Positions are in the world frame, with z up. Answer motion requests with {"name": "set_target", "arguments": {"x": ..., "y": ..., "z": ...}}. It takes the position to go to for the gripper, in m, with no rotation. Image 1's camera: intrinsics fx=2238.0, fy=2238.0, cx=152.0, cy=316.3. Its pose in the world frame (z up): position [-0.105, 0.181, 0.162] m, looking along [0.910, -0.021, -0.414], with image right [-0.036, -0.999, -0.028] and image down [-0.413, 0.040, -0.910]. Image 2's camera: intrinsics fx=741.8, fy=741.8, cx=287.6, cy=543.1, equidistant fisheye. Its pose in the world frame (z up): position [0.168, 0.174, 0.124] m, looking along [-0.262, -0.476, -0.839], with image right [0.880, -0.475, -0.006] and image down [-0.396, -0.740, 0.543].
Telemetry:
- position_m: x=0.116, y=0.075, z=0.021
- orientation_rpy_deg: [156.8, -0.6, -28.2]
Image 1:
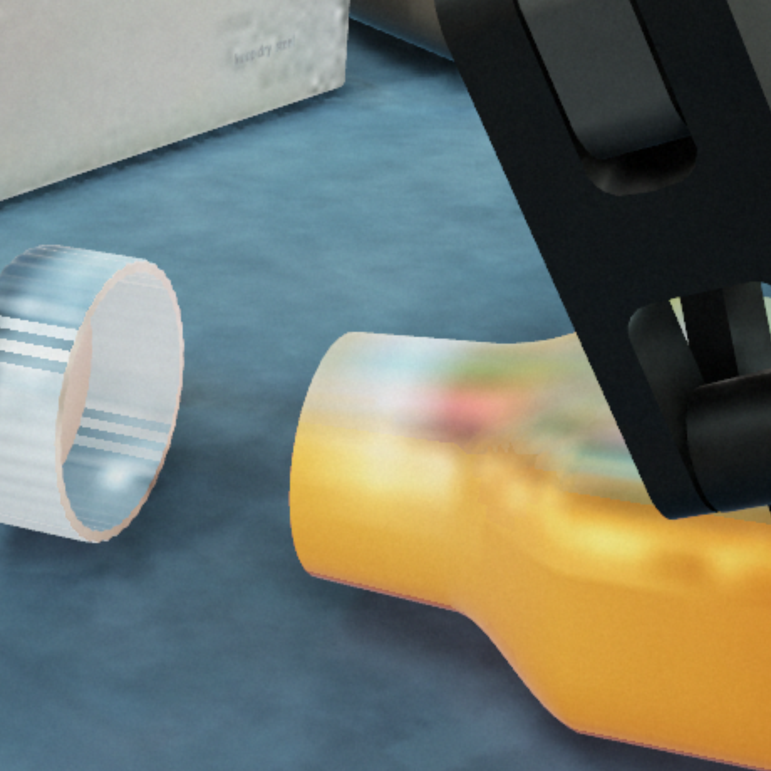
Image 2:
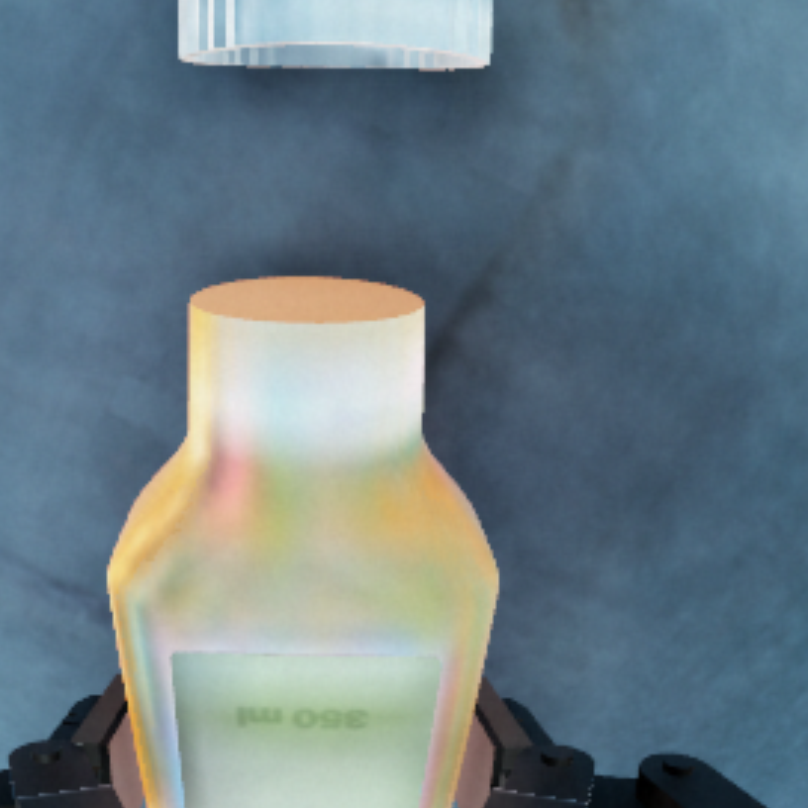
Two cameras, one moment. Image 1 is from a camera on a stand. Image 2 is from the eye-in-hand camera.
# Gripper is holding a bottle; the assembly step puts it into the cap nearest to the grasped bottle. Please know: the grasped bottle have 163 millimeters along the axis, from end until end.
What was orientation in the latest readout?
[156.8, -0.6, -28.2]
